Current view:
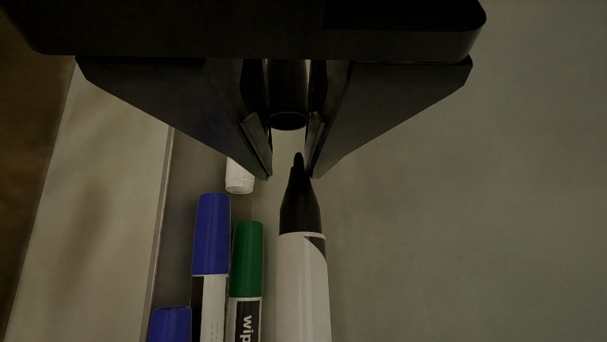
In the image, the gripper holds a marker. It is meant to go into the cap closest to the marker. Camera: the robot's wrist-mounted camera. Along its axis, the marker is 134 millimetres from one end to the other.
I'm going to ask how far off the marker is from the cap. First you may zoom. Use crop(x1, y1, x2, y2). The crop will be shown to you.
crop(200, 90, 360, 250)
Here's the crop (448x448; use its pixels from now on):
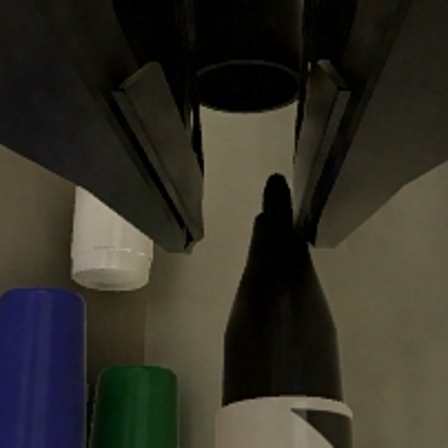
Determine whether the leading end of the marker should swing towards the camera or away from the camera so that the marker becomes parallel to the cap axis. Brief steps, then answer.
Leading end at (276, 172)
30 mm back along its center line: (282, 377)
If it were straight, that would be at (280, 382)
The difference has a component of 3.9 px towards the camera
At about 1.09 px/mm, that's 3.9 / 1.09 = 3.6 mm
Its back end leans asin(3.6 / 30) = 7° that way, so its leading end points away from the camera
=> towards
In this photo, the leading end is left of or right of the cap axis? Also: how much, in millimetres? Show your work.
Leading end at (276, 172), cap at (245, 87)
Gap along the axis ≈ 11.9 mm
Pushed straight in, it lands at (275, 97)
Its miss has a component of 29.1 px right
Scale that way ≈ 6.85 px/mm
Offset = 29.1 / 6.85 = 4.2 mm
=> 4.2 mm right
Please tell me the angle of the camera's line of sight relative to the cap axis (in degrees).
63
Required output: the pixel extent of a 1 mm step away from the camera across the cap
3.2
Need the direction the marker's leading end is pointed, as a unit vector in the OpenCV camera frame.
[-0.03, -0.91, 0.42]
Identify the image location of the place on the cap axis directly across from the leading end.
(246, 164)
